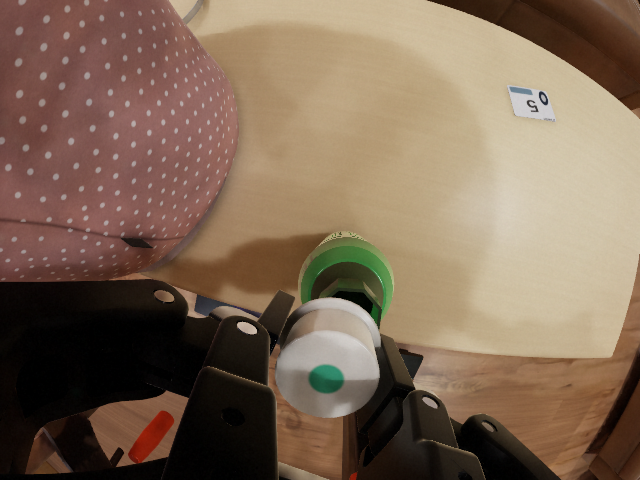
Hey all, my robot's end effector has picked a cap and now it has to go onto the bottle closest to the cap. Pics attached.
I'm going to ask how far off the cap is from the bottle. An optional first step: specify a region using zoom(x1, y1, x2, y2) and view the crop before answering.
zoom(260, 270, 410, 420)
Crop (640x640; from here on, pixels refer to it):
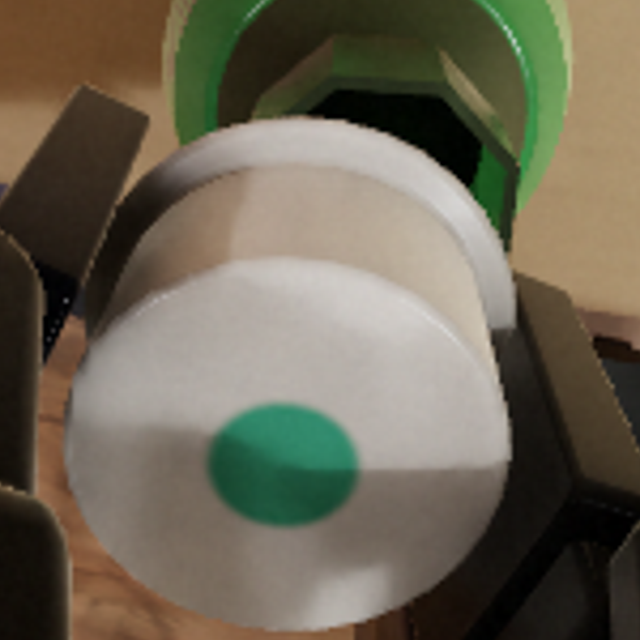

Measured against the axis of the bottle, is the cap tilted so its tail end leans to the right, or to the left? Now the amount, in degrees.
0°

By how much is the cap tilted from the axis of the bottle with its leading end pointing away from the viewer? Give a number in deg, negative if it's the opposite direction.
0

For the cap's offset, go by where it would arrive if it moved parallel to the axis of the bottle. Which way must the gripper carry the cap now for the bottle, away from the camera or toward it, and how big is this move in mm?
Toward the camera, 3 mm.

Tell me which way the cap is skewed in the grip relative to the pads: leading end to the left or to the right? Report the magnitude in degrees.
Right, 2°

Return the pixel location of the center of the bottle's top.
[379, 210]

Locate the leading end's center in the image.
[298, 319]

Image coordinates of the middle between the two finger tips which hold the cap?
[283, 284]

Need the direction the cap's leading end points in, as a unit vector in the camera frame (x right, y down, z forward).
[0.08, -0.06, 0.99]

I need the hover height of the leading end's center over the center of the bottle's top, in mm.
19 mm

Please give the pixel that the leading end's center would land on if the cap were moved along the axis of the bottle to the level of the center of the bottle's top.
[307, 237]

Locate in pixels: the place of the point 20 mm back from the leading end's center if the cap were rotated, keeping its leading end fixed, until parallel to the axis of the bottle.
[284, 439]
